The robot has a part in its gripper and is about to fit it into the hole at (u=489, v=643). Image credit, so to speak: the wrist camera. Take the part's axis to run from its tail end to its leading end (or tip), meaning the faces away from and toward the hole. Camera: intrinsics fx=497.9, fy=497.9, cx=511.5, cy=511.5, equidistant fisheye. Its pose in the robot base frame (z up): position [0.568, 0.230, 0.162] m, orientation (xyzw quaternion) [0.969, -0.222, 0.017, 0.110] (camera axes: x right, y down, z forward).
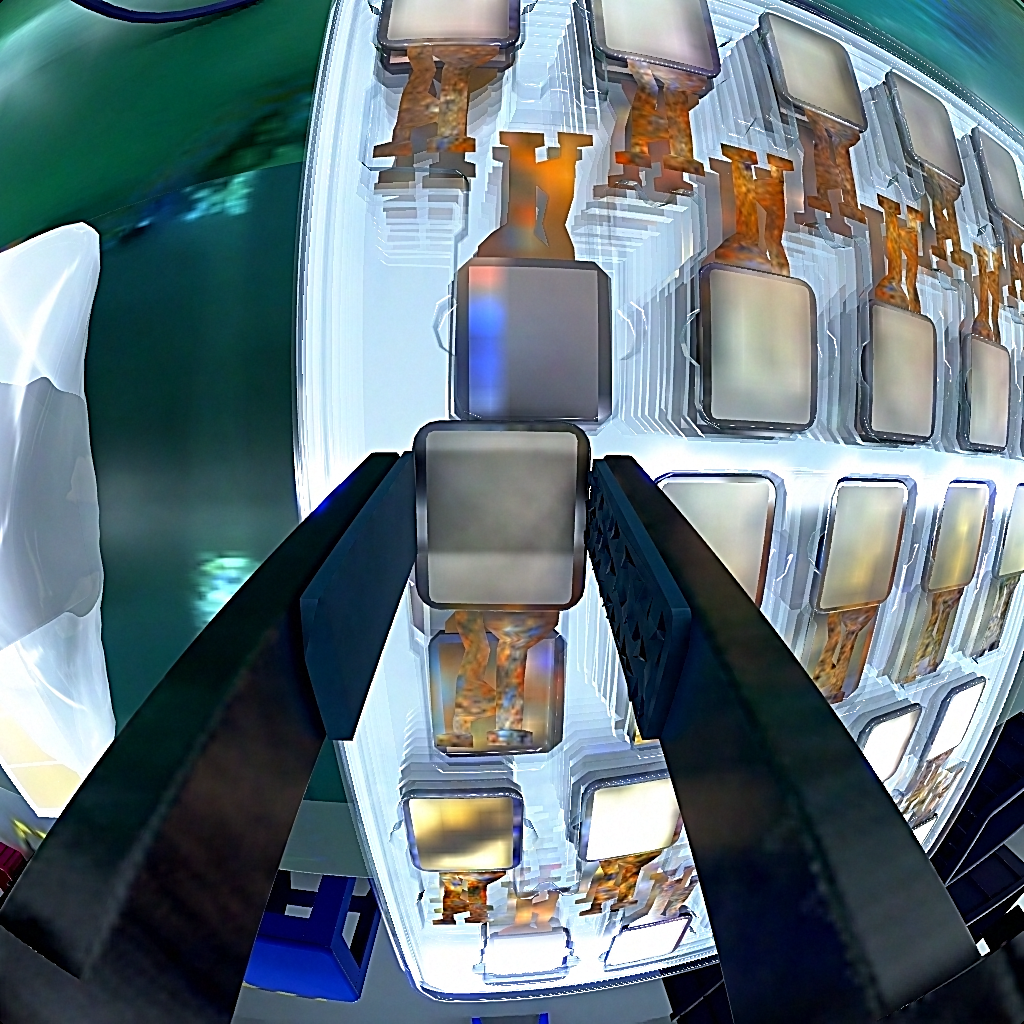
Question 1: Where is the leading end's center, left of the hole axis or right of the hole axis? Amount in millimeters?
6.0 mm right
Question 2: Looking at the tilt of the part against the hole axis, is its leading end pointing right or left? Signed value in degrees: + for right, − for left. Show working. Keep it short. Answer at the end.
Leading end at (500, 517)
10 mm back along its center line: (500, 528)
If it were straight, that would be at (504, 529)
The difference has a component of 3.8 px left
At about 5.6 px/mm, that's 3.8 / 5.6 = 0.7 mm
Its tail end leans asin(0.7 / 10) = 4° that way, so its leading end points right
So: 4
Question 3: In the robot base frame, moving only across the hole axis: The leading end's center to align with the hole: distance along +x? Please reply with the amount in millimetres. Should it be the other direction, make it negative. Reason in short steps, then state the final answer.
Move right ≈ -6.0 mm, along [0.95, -0.31, 0.00]
Move farther from the camera ≈ 28.7 mm, along [-0.31, -0.95, 0.00]
x: -6.0 × 0.95 + 28.7 × -0.31 = -14.6 mm
So: -14.6
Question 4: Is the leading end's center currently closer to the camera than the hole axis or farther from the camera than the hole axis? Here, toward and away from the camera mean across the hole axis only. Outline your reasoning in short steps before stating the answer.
Leading end at (500, 517), hole at (489, 643)
Gap along the axis ≈ 3.0 mm
Pushed straight in, it lands at (499, 514)
Its miss has a component of 127.0 px closer to the camera
Scale that way ≈ 4.43 px/mm
Offset = 127.0 / 4.43 = 28.7 mm
So: Closer
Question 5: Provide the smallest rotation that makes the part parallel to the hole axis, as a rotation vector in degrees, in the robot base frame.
[3, 3, 0]
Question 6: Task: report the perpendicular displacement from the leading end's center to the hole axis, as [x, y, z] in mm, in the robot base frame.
[-14.7, -25.3, 0.0]
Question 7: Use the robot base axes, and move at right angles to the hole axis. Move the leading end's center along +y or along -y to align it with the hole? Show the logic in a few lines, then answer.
Move right ≈ -6.0 mm, along [0.95, -0.31, 0.00]
Move farther from the camera ≈ 28.7 mm, along [-0.31, -0.95, 0.00]
y: -6.0 × -0.31 + 28.7 × -0.95 = -25.4 mm
So: -y
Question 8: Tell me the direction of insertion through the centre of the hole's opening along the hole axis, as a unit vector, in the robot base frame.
[0.00, 0.00, -1.00]
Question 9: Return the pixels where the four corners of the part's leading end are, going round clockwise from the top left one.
(413, 420), (590, 422), (582, 608), (418, 606)
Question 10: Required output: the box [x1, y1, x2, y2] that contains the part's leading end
[413, 420, 590, 608]
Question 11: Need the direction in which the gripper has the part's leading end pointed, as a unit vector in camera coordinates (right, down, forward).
[-0.01, -0.18, 0.98]
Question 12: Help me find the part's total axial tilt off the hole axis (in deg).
4
